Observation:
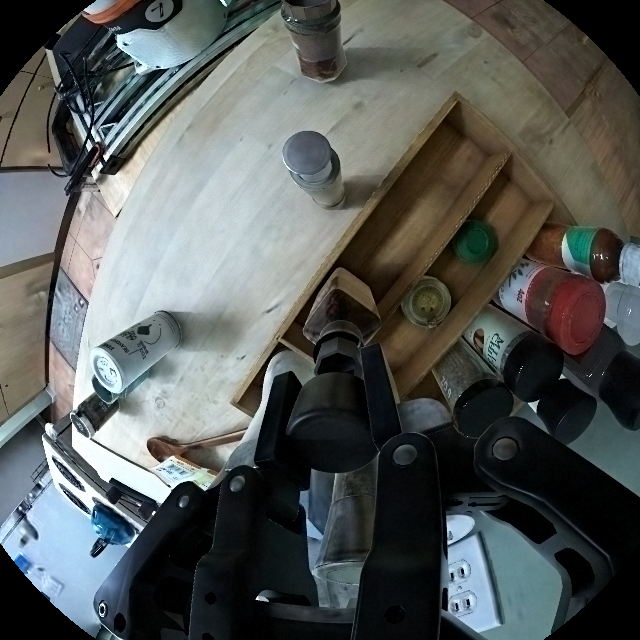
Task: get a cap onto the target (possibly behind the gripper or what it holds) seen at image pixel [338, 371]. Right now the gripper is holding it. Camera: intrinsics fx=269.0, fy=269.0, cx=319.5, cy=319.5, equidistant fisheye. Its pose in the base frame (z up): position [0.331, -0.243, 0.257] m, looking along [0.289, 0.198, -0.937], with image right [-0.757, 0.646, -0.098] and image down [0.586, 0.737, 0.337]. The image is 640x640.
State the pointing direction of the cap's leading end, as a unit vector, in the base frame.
[-0.02, -0.01, -1.00]
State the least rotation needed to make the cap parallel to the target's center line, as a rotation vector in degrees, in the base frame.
[0, -1, 0]
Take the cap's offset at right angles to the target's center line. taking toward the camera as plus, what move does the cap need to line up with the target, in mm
-5.9 mm
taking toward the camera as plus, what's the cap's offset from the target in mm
+5.9 mm
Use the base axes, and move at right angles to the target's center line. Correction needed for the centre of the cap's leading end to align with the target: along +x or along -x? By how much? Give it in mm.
4.3 mm +x
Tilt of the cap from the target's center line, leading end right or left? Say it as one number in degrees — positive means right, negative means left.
+1
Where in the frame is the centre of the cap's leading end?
(337, 406)
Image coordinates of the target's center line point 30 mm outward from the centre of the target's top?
(335, 415)
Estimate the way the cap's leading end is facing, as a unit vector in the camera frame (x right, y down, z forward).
[0.11, -0.35, 0.93]
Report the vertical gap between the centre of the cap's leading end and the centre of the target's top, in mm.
32.2
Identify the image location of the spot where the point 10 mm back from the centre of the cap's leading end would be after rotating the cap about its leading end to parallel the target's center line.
(335, 426)
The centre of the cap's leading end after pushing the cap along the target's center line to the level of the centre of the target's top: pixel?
(340, 360)
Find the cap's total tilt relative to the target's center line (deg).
1
